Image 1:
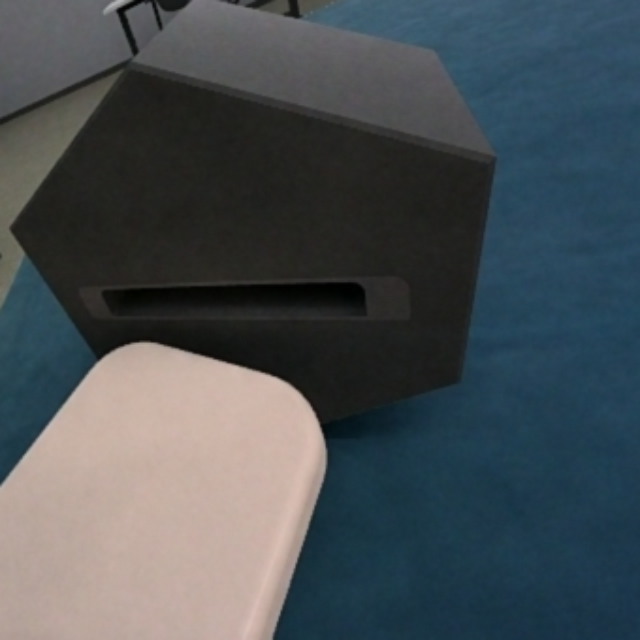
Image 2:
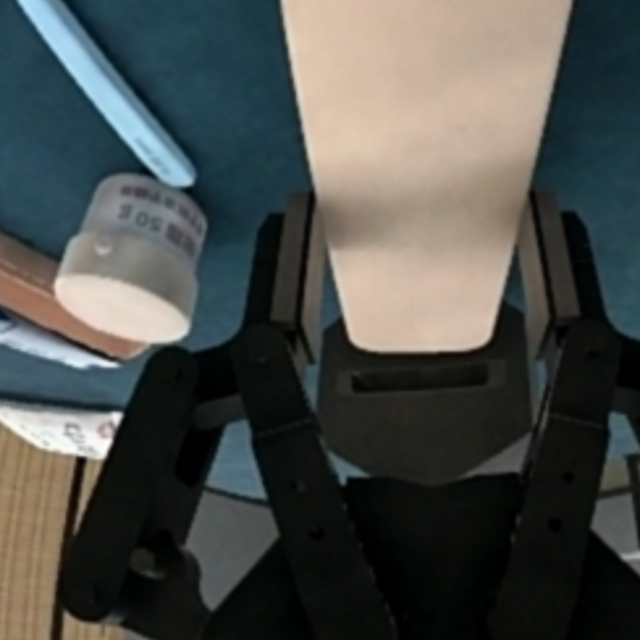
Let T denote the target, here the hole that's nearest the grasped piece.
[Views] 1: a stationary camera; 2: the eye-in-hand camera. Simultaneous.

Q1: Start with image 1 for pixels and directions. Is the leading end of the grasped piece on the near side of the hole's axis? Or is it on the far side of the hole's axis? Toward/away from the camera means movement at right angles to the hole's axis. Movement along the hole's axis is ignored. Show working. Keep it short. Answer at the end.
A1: Image 1: leading end at (211, 362), hole at (215, 301)
Image 2: leading end at (420, 345), hole at (418, 379)
Let g be the gap along the axis, d the offset away from image 1's camera, and s the offset to the right in image 1
s ≈ 2.1 mm
In image 1 it looks 12.7 mm out along the axis: 0.75 g + 0.66 d - 0.01 s = 12.7
In image 2 it looks 8.6 mm across the axis (right is positive): 0.86 d - 0.5 s = 8.6
Solving: g = 7.1 mm, d = 11.2 mm
Answer: far side

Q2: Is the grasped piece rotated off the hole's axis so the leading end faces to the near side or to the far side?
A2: near side

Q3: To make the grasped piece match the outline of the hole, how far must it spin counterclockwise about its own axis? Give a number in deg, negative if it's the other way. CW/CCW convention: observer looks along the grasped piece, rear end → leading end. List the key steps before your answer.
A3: Across its leading end, its midline runs from (143, 343) to (302, 388)
Matched to the hole, that would run from (142, 341) to (303, 391)
So it's rolled about 2° counterclockwise
Answer: -2

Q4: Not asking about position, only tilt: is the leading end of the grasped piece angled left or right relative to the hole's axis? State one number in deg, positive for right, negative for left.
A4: 15

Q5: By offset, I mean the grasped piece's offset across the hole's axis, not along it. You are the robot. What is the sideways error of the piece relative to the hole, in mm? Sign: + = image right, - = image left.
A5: +2.1 mm
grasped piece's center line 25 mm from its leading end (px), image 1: (147, 472)
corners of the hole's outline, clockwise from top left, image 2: (352, 372), (488, 362), (489, 385), (350, 393)
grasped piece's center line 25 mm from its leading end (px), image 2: (420, 318)
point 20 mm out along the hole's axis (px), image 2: (403, 360)
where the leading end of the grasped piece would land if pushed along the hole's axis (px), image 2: (425, 352)
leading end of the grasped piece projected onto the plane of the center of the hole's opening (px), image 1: (217, 336)

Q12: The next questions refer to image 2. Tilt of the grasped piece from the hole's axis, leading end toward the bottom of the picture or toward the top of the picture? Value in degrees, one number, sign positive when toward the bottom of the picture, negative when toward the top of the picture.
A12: -1

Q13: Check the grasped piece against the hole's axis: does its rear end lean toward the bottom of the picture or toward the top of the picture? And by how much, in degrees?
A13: 1 degree down
